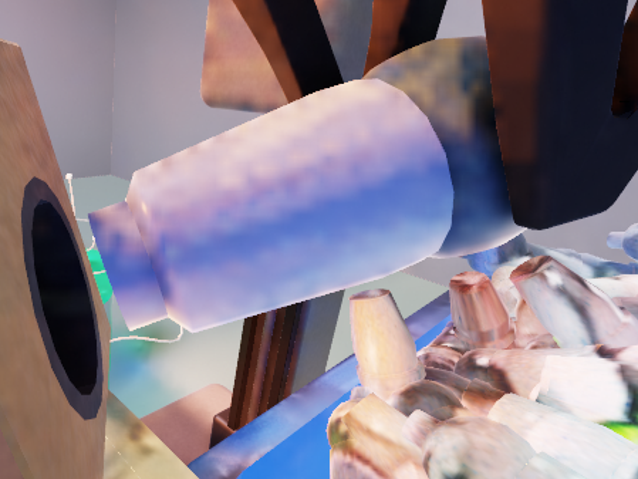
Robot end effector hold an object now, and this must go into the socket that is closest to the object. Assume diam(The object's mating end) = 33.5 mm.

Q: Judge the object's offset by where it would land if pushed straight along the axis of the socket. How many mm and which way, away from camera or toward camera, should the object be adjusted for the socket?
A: 2 mm toward the camera.

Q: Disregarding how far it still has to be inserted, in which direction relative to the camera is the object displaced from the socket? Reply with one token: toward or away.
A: away

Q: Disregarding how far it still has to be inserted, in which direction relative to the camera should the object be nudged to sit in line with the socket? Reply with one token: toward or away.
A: toward

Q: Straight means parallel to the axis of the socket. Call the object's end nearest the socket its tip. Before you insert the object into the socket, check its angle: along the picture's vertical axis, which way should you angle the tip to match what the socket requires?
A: Up

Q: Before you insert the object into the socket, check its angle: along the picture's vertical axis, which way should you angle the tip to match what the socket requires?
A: Up

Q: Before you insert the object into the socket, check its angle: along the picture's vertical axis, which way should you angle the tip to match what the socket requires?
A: Up

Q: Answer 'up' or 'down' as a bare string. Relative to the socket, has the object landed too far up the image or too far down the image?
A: up

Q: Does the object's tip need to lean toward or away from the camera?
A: It needs to lean away from the camera.
